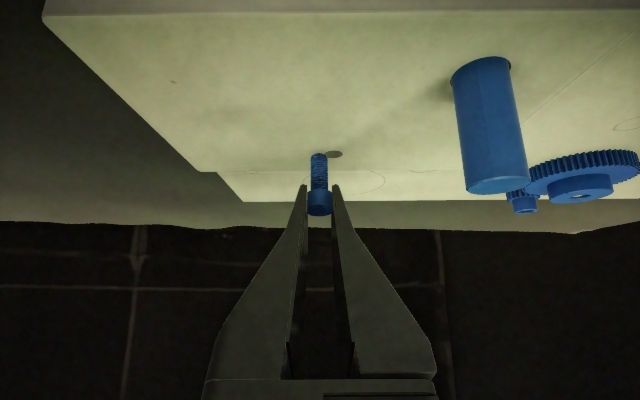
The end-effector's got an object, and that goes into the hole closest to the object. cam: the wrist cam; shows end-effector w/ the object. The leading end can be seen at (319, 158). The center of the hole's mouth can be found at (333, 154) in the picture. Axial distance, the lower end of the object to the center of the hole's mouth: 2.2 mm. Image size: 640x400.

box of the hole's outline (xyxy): [324, 150, 342, 158]
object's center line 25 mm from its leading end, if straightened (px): (319, 207)
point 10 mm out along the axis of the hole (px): (333, 173)
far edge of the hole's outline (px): (333, 158)

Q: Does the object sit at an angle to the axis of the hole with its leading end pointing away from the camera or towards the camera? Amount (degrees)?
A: away, 11.6°

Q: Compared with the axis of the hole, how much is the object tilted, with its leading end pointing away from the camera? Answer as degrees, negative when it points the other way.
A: 11.6

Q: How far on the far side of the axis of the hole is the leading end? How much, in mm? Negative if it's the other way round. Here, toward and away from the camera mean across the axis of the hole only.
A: -1.2
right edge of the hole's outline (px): (342, 154)
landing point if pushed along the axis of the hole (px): (319, 153)
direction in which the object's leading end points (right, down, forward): [-0.02, -0.89, 0.46]
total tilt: 11.6°
